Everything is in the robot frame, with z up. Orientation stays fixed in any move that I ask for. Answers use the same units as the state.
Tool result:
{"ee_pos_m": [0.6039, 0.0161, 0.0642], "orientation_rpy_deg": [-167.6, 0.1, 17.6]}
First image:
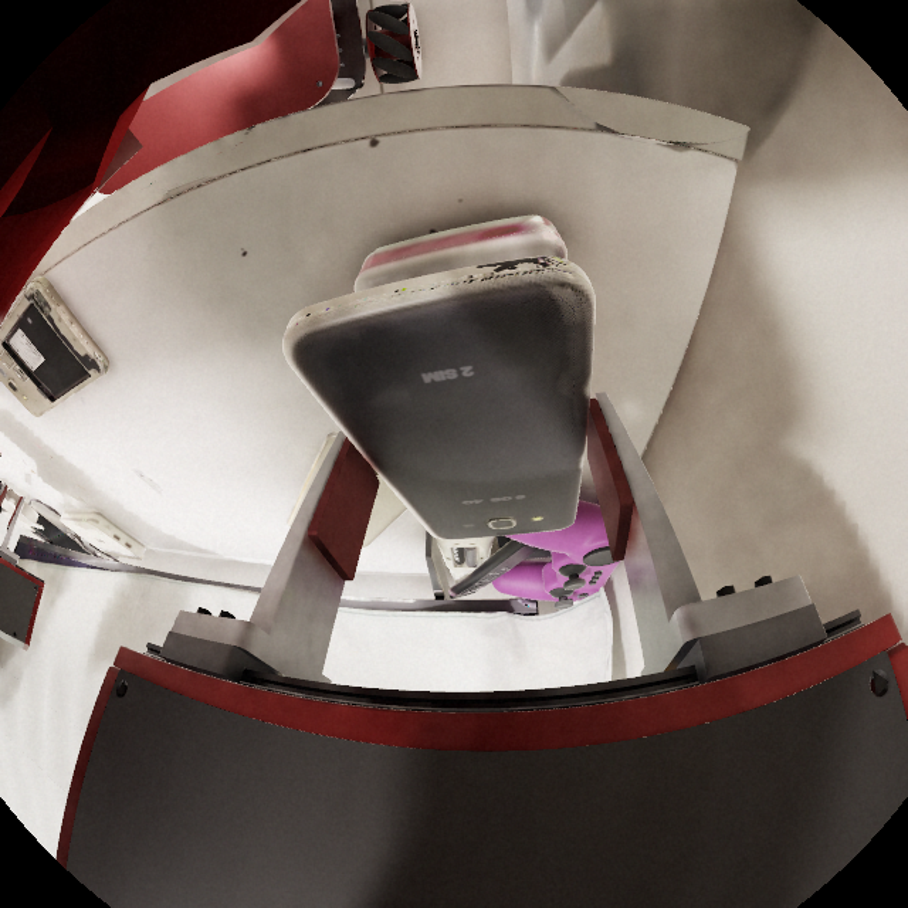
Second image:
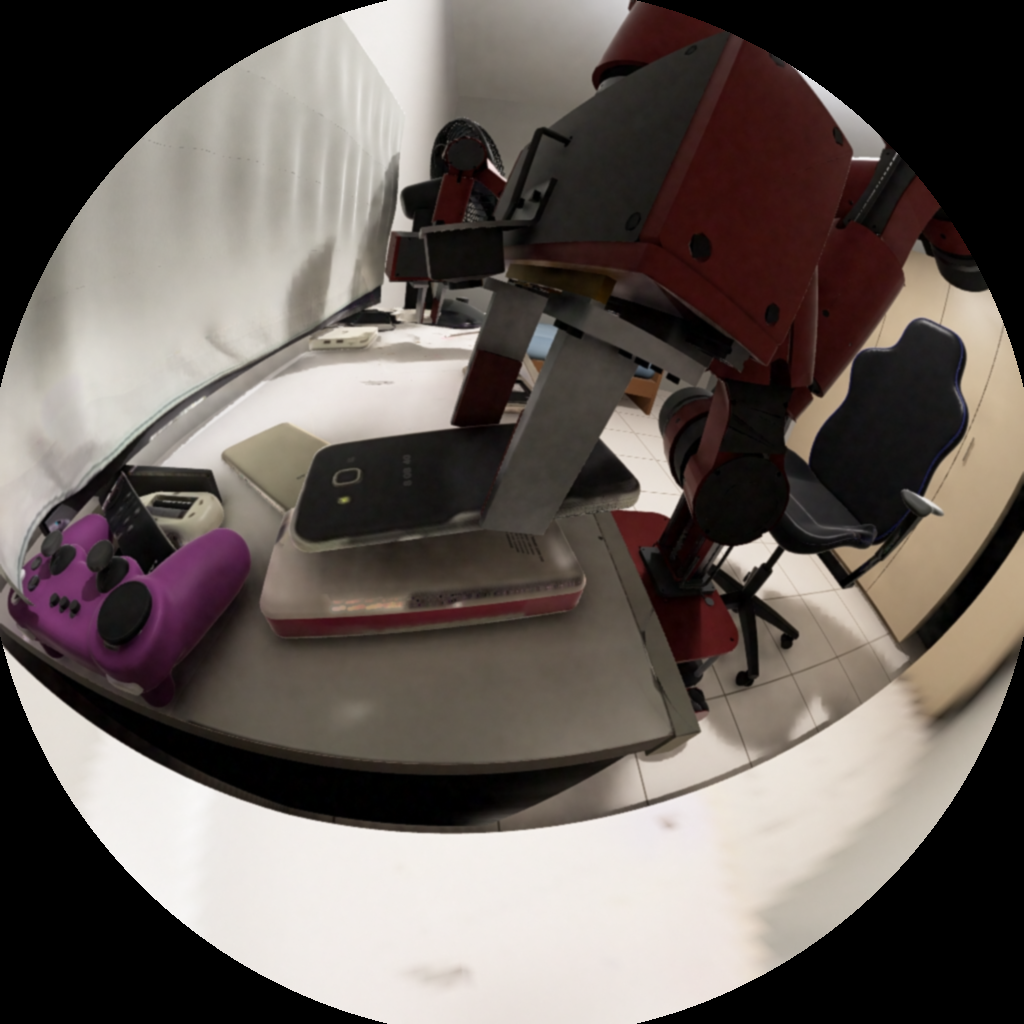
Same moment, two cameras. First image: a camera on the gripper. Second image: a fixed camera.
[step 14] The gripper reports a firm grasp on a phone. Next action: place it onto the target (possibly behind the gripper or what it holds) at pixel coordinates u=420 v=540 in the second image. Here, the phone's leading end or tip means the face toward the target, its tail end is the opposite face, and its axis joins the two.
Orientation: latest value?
[-167.6, 0.1, 17.6]

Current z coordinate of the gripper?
0.0642 m
